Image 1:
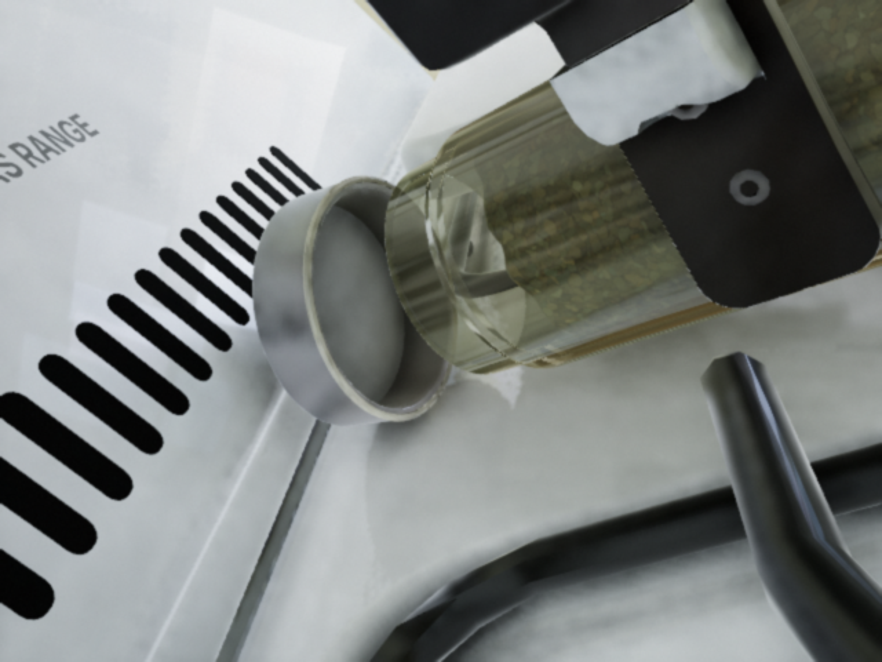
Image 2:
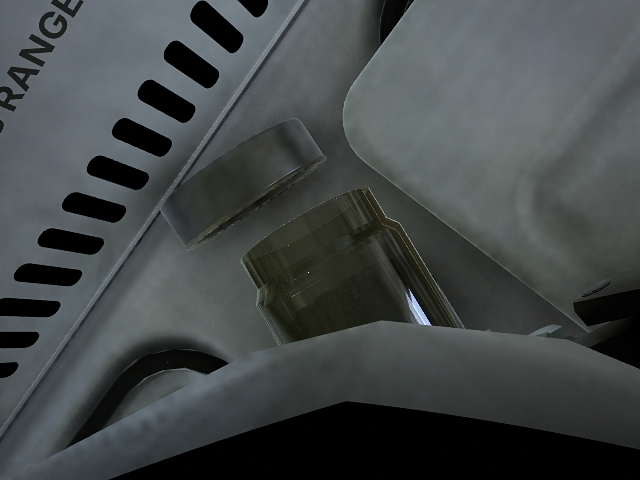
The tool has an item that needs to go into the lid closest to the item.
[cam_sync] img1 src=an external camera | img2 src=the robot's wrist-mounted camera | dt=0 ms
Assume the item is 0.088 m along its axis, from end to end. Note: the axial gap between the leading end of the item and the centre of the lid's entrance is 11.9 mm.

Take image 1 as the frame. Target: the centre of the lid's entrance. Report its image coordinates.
(389, 296)
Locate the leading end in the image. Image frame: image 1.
(462, 268)
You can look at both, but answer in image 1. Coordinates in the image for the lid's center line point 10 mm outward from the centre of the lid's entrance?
(435, 286)
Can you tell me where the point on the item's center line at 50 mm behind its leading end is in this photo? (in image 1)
(713, 161)
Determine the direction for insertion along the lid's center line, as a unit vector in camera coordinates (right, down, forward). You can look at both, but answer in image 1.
[-0.83, 0.16, 0.53]
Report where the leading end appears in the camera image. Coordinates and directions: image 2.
(304, 224)
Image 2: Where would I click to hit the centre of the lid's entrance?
(256, 204)
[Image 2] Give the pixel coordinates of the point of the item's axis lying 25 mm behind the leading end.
(351, 303)
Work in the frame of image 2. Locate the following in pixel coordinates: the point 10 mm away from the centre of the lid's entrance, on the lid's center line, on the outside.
(277, 235)
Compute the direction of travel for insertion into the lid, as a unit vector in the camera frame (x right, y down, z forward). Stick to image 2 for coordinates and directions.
[-0.56, -0.83, -0.05]
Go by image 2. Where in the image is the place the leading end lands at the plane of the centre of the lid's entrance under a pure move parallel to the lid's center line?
(280, 188)
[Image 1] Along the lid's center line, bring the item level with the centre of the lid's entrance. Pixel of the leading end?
(409, 281)
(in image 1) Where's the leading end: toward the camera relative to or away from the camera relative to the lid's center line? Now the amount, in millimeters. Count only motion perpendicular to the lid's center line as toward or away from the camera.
Away, 7.5 mm
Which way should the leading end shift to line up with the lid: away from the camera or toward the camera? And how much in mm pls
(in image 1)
Toward, 7.5 mm
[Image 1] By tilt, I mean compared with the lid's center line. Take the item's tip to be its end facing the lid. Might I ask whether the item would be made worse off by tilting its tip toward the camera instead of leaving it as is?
No
